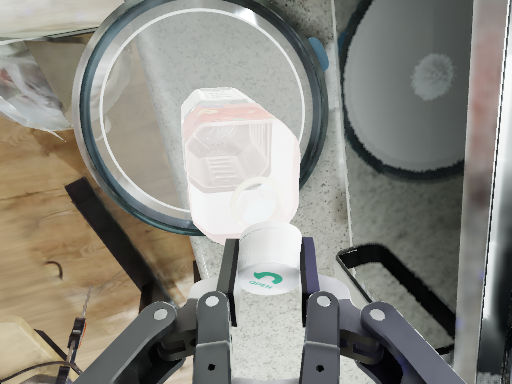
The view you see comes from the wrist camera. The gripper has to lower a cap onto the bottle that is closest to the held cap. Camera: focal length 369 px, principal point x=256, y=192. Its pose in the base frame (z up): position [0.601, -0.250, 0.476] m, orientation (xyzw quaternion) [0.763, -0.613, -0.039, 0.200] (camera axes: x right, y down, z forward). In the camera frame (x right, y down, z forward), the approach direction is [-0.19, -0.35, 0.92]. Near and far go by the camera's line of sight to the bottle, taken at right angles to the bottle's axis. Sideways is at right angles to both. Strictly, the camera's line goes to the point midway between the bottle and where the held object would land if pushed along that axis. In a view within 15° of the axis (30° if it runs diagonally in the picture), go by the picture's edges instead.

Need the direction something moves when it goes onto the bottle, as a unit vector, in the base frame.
[0.00, 0.00, -1.00]
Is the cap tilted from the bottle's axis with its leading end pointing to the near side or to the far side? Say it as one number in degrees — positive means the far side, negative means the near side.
-20
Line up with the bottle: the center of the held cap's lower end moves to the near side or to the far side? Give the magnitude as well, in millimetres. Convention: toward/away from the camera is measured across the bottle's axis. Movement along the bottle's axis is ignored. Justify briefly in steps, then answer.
Leading end at x=270, y=239, bottle at x=263, y=219
Gap along the axis ≈ 16.7 mm
Pushed straight on, it lands at x=263, y=224
Its miss has a component of 4.7 px to the far side
Scale that way ≈ 1.65 px/mm
Offset = 4.7 / 1.65 = 2.8 mm
Answer: Near side, 2.8 mm
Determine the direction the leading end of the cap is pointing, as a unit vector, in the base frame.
[0.47, -0.08, -0.88]
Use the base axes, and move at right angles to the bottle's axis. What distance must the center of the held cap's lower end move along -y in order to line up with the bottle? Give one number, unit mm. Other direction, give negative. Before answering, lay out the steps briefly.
Move right ≈ 1.1 mm, along [0.61, -0.79, 0.00]
Move to the far side ≈ -2.8 mm, along [-0.79, -0.61, 0.00]
y: 1.1 × -0.79 + -2.8 × -0.61 = 0.8 mm
Answer: -0.8
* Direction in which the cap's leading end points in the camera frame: [0.03, -0.73, 0.68]
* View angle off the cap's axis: 54°
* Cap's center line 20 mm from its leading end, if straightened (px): x=280, y=260
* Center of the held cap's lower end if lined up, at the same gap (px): x=270, y=233
